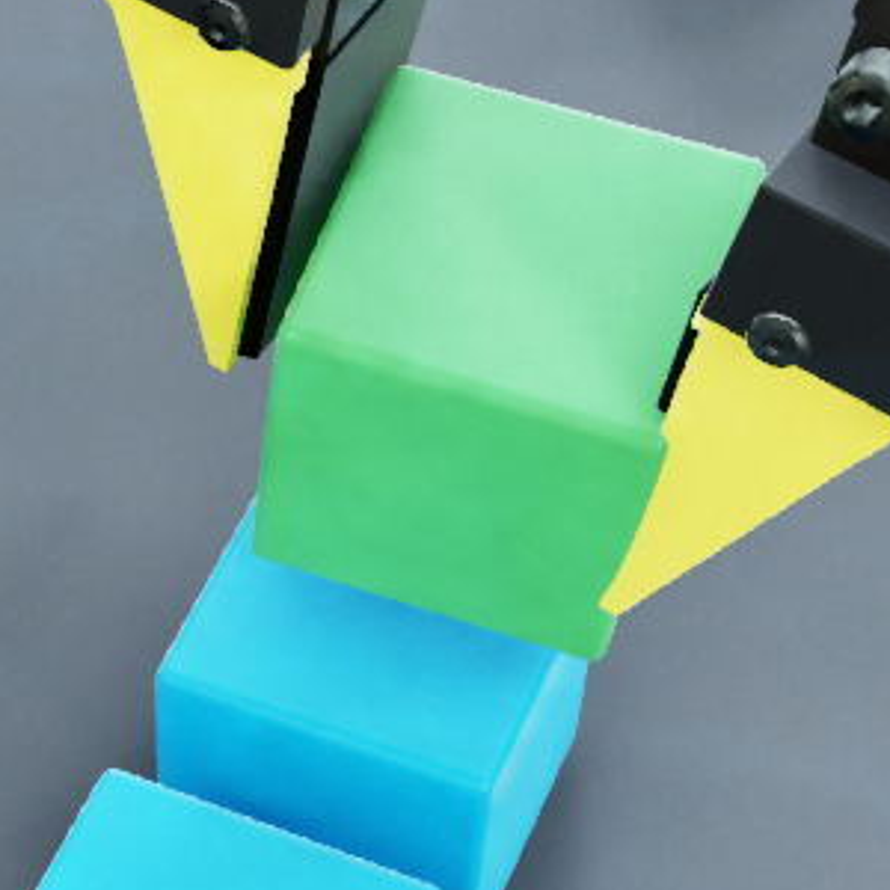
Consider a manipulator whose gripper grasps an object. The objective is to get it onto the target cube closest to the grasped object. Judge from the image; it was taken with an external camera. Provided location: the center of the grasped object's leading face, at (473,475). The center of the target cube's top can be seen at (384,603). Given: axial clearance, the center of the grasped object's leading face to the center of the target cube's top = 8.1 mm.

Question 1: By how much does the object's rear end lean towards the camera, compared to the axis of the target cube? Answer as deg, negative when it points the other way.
+4

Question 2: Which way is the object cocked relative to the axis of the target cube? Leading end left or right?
left

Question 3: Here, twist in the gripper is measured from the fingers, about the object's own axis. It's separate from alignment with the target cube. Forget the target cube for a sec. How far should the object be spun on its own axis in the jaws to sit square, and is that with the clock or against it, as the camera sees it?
12 degrees with the clock

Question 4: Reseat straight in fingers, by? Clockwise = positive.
+12°

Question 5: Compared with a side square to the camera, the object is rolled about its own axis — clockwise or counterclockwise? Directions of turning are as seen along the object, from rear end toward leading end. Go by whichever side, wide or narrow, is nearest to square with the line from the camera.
clockwise

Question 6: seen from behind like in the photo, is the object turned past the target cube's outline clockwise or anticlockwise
anticlockwise

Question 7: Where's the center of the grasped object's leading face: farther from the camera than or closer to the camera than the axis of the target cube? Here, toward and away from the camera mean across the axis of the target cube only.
farther

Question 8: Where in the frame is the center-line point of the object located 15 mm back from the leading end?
(499,365)

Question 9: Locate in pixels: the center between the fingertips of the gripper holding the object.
(474,437)

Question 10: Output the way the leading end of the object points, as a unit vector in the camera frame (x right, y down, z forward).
[0.05, 0.52, 0.86]

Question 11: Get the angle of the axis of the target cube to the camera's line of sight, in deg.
38

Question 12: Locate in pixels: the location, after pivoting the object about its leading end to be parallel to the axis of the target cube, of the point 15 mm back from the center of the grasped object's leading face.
(487,353)

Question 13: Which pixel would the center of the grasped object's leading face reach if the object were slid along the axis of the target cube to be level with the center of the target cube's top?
(466,536)
